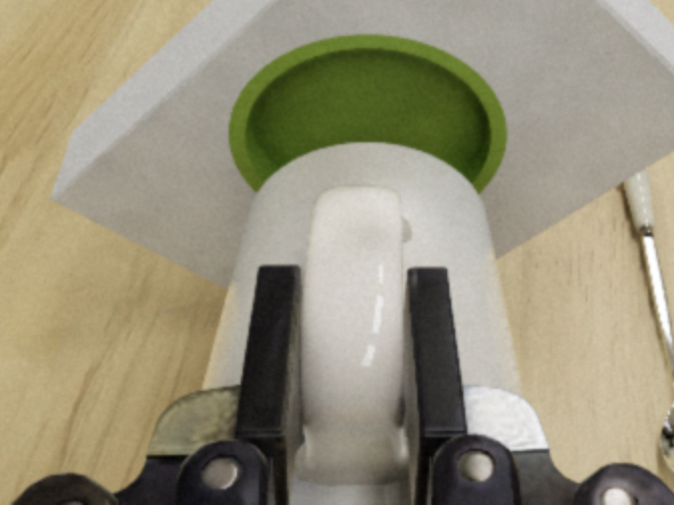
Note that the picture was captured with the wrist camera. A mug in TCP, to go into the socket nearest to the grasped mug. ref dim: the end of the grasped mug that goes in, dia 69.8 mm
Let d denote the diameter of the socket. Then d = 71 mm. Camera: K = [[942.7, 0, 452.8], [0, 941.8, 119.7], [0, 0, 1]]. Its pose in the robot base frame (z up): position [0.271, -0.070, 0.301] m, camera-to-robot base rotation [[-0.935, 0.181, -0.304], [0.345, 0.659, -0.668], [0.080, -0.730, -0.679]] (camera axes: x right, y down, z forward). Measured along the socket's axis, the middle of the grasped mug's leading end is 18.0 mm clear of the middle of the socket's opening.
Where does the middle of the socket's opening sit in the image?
[369, 143]
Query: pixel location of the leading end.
[368, 227]
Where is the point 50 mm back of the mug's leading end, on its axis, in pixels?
[364, 373]
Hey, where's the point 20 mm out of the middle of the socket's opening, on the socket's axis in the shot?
[368, 194]
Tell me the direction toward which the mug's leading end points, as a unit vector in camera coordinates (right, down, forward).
[-0.05, -0.63, 0.77]
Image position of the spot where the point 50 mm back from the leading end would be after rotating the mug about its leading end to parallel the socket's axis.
[367, 380]
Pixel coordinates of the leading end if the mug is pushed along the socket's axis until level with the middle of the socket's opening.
[369, 182]
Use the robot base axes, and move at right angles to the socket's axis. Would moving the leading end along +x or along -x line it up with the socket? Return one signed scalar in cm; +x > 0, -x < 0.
0.03
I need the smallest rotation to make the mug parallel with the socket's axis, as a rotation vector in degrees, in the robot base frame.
[-4, 1, 1]
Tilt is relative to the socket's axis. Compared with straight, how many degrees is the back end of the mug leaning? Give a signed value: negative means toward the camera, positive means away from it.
-3.9°
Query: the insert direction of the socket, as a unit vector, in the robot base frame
[-0.29, -0.96, 0.00]
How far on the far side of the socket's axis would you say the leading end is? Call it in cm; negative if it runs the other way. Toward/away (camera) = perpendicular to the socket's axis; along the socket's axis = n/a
1.64
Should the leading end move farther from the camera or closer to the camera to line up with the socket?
closer
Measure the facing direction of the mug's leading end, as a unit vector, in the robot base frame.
[-0.30, -0.95, -0.07]
